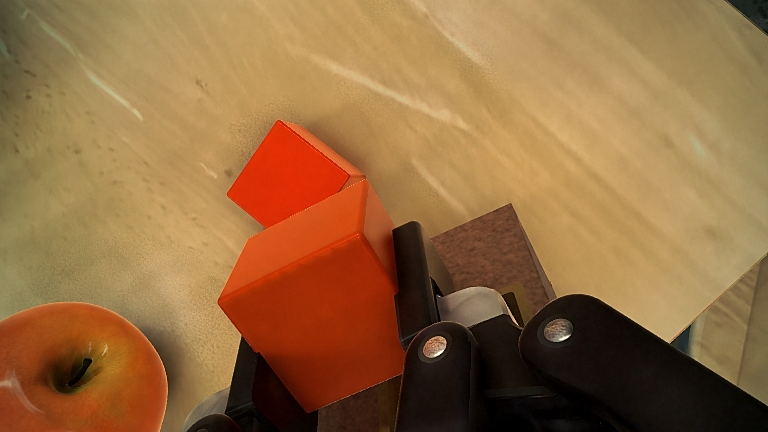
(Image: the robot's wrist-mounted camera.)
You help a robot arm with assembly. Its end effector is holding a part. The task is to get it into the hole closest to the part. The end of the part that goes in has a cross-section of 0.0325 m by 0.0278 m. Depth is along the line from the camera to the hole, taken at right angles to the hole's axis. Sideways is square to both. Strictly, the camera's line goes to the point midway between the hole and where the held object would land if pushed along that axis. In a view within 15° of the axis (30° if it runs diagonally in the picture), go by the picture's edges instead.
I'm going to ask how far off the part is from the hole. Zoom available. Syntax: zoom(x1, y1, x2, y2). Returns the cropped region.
zoom(220, 12, 640, 432)
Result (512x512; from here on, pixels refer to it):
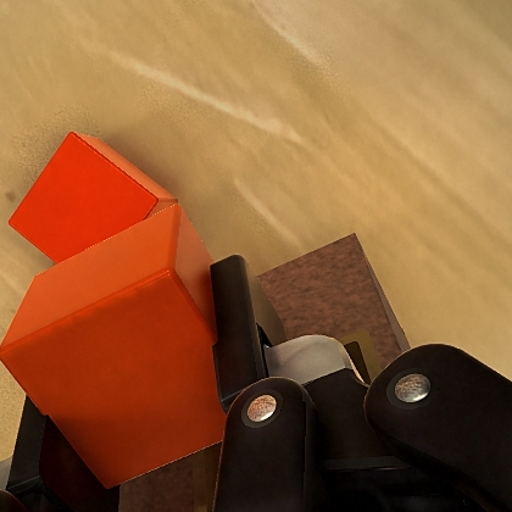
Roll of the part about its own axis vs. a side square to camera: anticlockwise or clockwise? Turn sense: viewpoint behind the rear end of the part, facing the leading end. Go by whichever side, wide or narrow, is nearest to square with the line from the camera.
Clockwise
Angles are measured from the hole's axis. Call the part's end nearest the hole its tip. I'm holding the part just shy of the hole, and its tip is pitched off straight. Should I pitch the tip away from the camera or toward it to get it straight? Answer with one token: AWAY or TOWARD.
AWAY
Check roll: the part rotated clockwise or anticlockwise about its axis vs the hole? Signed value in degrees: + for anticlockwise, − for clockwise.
1
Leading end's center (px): (186, 410)
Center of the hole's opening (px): (287, 427)
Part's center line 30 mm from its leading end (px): (101, 284)
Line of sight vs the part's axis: 59 degrees
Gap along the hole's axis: 17.9 mm
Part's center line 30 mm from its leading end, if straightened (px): (100, 297)
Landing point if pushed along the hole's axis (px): (228, 466)
